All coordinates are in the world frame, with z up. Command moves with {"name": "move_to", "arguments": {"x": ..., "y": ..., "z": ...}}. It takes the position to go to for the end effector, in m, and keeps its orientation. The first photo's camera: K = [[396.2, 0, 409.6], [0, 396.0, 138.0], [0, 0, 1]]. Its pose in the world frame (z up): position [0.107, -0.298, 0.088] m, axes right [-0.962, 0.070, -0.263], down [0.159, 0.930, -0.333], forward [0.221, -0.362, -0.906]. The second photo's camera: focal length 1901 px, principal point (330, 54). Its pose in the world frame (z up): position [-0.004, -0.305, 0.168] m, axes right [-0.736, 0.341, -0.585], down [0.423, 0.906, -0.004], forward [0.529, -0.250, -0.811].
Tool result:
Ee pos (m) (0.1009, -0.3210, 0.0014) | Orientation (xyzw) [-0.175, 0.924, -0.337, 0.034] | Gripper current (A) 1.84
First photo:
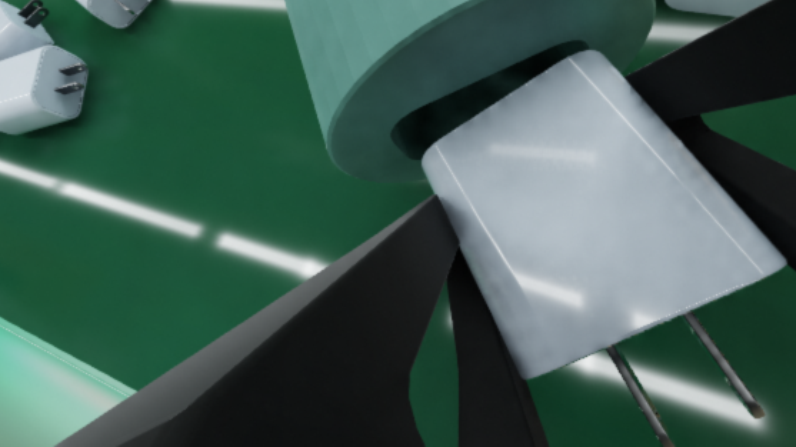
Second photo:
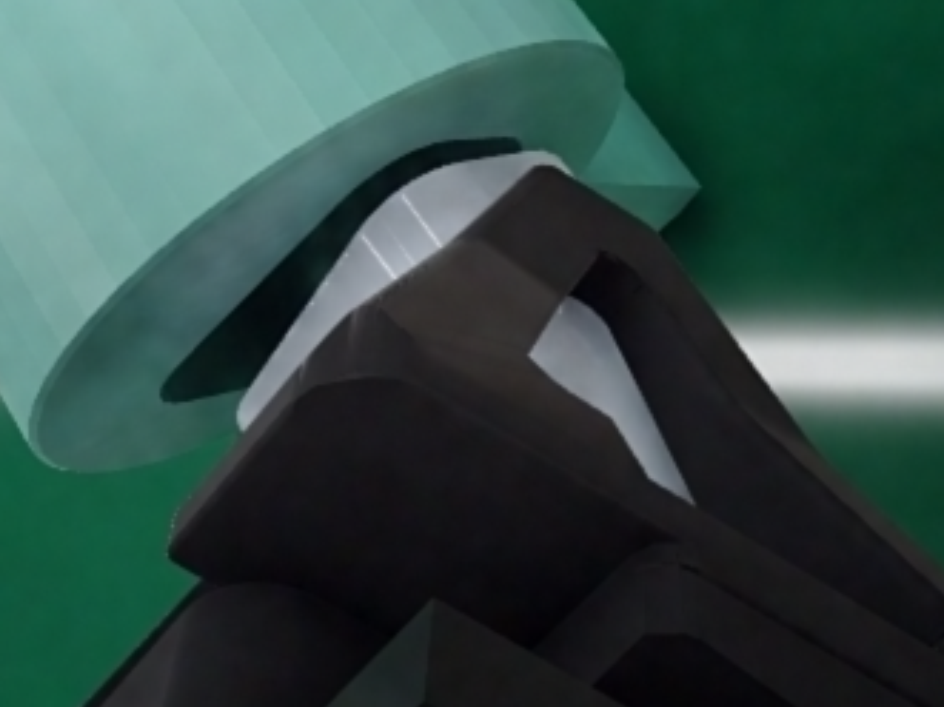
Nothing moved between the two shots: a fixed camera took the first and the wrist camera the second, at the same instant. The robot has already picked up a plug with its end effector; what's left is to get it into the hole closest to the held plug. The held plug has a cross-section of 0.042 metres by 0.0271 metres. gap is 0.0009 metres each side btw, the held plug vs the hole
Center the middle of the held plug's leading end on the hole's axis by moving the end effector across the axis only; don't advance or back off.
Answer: {"name": "move_to", "arguments": {"x": 0.1039, "y": -0.3201, "z": 0.0028}}
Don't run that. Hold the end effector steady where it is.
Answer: {"name": "move_to", "arguments": {"x": 0.1009, "y": -0.3210, "z": 0.0014}}
